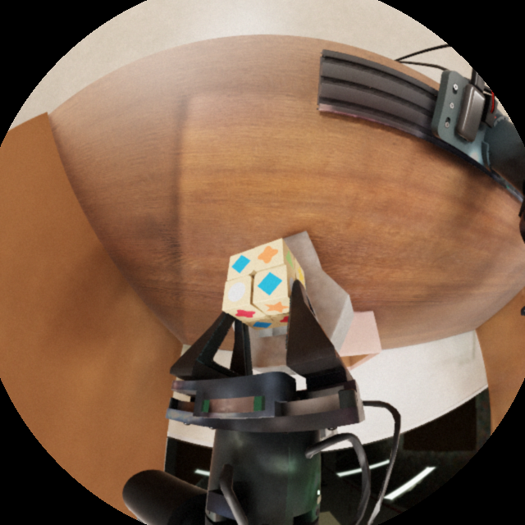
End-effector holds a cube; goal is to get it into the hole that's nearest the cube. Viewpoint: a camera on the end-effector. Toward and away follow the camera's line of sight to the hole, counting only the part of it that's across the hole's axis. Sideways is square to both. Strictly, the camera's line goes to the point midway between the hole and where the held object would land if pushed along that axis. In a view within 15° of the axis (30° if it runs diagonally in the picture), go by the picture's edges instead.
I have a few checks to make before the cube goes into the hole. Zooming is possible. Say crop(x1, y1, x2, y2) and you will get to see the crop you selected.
crop(250, 260, 370, 380)
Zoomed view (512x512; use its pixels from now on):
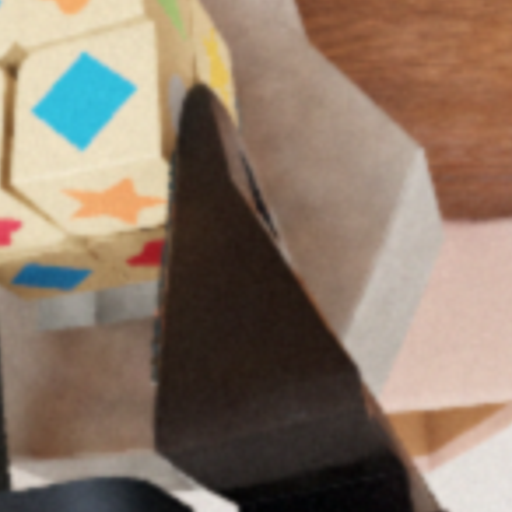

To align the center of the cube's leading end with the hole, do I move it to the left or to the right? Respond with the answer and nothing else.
left

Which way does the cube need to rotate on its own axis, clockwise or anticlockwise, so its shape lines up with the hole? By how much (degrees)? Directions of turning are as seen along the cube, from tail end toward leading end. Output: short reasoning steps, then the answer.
Across its leading end, its midline runs from (28, 197) to (241, 148)
Matched to the hole, that would run from (28, 196) to (241, 149)
So it's rolled about 1° anticlockwise
So: clockwise, 1°

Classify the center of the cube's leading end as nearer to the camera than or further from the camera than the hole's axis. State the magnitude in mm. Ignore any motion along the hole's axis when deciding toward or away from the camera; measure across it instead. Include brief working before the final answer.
Leading end at (130, 175), hole at (140, 213)
Gap along the axis ≈ 19.9 mm
Pushed straight in, it lands at (165, 215)
Its miss has a component of 18.2 px nearer to the camera
Scale that way ≈ 3.5 px/mm
Offset = 18.2 / 3.5 = 5.2 mm
So: nearer, 5.2 mm
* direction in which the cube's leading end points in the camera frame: [0.47, 0.54, 0.70]
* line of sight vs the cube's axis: 34°
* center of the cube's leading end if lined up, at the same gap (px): (103, 173)
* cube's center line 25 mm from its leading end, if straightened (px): (76, 113)
